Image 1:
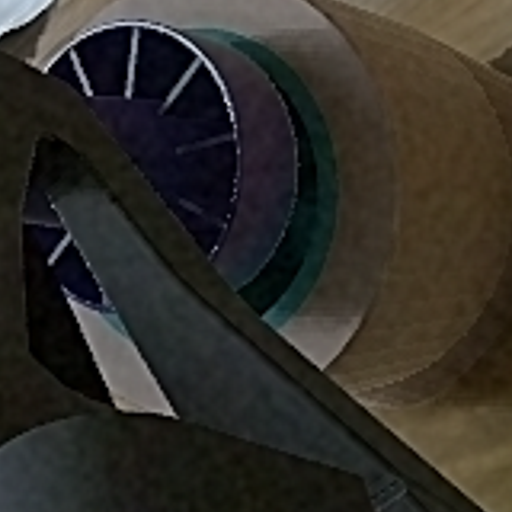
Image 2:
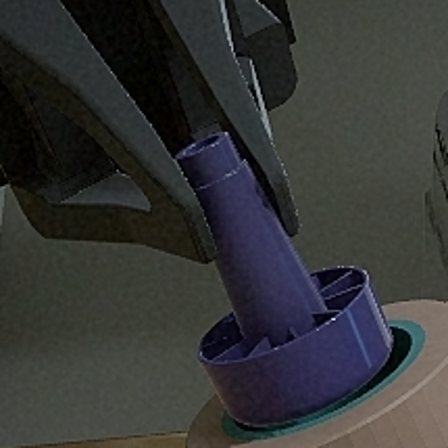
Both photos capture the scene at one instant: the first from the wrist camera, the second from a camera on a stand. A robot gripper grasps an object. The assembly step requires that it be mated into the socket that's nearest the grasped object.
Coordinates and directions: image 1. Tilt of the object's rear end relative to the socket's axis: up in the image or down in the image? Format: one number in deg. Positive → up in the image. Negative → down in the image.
1

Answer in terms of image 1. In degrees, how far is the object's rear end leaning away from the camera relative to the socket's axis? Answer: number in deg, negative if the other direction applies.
1
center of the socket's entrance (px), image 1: (188, 194)
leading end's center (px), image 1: (190, 172)
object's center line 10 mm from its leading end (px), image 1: (144, 168)
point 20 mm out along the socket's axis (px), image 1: (95, 189)
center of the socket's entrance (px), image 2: (321, 377)
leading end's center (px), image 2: (314, 382)
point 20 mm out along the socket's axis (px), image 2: (278, 288)
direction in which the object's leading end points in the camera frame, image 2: [0.40, 0.80, 0.44]
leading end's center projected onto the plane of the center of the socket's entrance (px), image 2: (315, 385)
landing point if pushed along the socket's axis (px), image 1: (192, 173)
